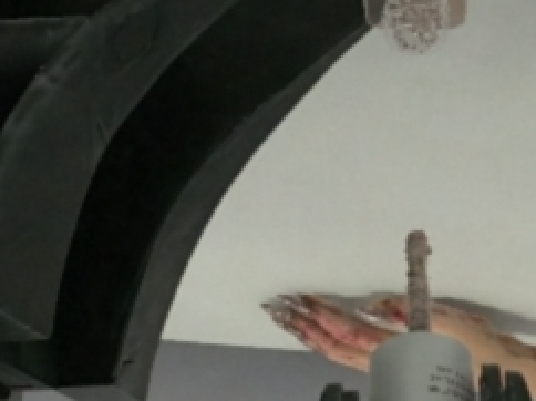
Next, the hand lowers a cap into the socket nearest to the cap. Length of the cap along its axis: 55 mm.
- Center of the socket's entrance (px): (415, 41)
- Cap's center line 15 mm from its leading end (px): (419, 306)
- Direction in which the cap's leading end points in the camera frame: [-0.05, -0.70, 0.71]
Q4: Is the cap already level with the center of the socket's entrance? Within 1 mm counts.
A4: No
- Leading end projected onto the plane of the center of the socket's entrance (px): (415, 46)
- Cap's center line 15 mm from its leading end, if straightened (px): (418, 324)
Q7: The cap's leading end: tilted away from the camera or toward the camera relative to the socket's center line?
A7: Away
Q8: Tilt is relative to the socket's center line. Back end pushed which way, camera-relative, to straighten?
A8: Away from the camera.
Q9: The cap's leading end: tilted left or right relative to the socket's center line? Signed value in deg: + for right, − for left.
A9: -0.8
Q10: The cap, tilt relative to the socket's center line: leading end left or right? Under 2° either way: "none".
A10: none
